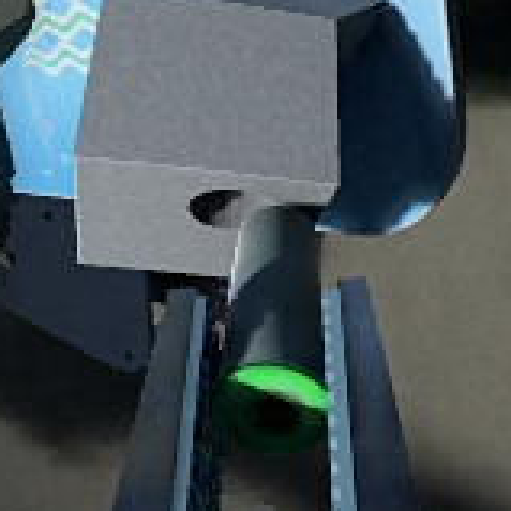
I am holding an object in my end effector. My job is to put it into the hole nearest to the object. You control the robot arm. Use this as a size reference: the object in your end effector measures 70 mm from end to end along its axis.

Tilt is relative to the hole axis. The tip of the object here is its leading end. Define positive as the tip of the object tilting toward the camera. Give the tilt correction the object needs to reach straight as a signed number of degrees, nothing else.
39
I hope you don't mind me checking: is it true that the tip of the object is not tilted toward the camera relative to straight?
Yes
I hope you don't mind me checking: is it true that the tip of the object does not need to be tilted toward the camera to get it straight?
No
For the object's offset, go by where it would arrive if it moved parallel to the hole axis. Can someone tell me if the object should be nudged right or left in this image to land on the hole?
It should be nudged left.
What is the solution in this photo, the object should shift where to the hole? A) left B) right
A
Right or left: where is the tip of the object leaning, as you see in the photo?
right
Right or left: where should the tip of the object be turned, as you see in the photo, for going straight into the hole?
left
